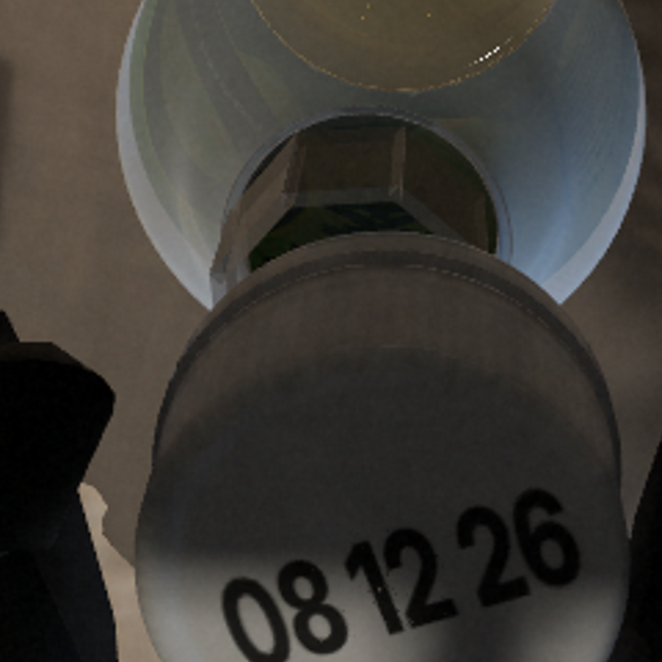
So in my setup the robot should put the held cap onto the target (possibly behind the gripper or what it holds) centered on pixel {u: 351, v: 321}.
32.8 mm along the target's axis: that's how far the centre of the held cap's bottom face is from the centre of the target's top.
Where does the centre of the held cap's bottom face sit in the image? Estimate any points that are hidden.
[387, 441]

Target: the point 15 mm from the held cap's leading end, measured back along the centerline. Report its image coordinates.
[382, 540]

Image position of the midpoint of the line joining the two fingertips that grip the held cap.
[389, 384]

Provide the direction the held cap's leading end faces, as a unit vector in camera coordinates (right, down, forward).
[0.05, -0.37, 0.93]

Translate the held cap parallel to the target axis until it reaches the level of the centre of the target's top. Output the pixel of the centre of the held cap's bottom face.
[398, 265]

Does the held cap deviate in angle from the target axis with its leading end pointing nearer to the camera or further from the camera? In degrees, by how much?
3.5 degrees further

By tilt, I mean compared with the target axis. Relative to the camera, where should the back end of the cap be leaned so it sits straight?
Away from the camera

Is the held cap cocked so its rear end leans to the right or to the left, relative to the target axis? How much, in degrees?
0.0 degrees

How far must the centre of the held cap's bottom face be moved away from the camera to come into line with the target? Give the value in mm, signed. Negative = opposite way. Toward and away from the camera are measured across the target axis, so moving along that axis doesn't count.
+6

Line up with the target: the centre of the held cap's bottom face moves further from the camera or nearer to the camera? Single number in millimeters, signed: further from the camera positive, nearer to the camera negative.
+6
